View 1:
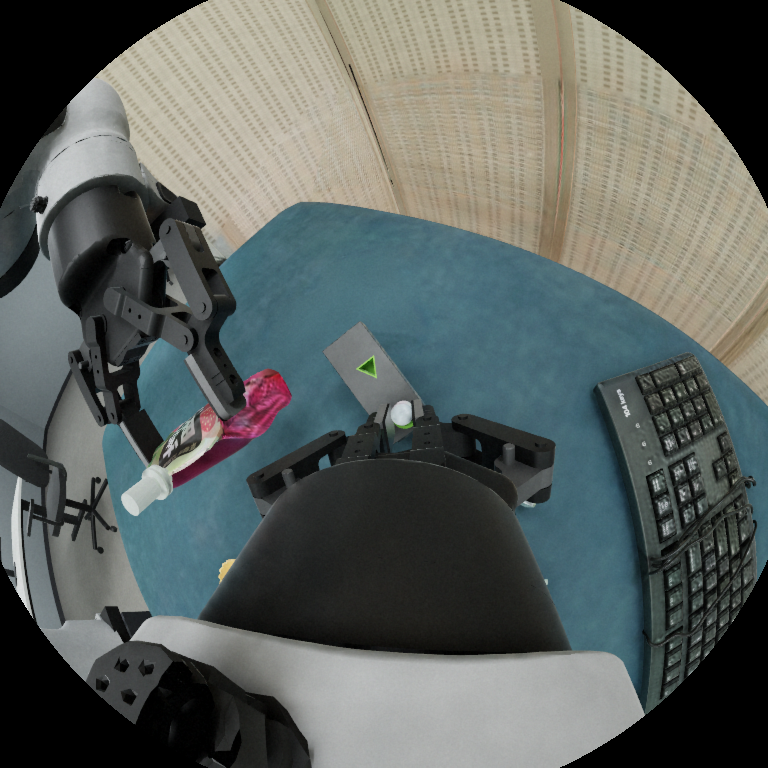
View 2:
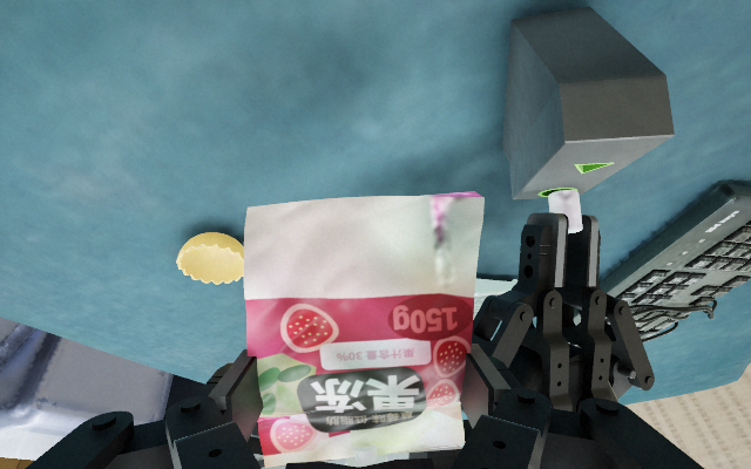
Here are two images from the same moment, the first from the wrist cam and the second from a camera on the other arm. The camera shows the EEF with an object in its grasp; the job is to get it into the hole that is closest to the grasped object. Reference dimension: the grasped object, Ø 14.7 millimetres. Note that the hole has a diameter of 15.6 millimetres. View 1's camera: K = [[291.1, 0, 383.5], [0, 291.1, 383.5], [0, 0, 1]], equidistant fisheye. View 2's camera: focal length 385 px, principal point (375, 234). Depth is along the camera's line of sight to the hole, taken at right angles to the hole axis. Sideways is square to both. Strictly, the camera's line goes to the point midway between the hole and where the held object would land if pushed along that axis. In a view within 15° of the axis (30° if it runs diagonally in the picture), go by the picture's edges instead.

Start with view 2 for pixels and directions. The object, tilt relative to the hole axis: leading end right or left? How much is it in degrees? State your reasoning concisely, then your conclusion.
Leading end at (563, 193)
10 mm back along its center line: (564, 211)
If it were straight, that would be at (564, 211)
The difference has a component of 0.2 px right
At about 2.09 px/mm, that's 0.2 / 2.09 = 0.1 mm
Its tail end leans asin(0.1 / 10) = 1° that way, so its leading end points left
So: 1 degree left
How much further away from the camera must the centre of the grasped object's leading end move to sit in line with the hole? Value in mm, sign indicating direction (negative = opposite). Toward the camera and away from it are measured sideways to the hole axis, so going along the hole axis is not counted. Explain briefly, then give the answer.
Leading end at (563, 193), hole at (557, 192)
Gap along the axis ≈ 1.3 mm
Pushed straight in, it lands at (562, 190)
Its miss has a component of 1.1 px toward the camera
Scale that way ≈ 0.42 px/mm
Offset = 1.1 / 0.42 = 2.6 mm
So: 2.6
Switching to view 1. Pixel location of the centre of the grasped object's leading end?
(403, 410)
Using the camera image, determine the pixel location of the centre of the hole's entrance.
(404, 415)
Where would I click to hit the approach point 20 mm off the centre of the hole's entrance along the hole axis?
(403, 420)
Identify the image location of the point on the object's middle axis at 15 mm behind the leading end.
(402, 413)
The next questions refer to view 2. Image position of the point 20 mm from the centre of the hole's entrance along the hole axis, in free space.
(560, 228)
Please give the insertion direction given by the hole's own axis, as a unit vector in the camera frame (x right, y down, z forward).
[-0.02, -0.99, 0.15]
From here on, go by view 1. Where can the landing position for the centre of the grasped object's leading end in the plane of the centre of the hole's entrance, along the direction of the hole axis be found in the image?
(403, 410)
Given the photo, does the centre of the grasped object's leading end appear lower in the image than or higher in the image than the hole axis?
Higher
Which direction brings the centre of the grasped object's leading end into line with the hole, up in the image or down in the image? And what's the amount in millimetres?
3.7 mm down
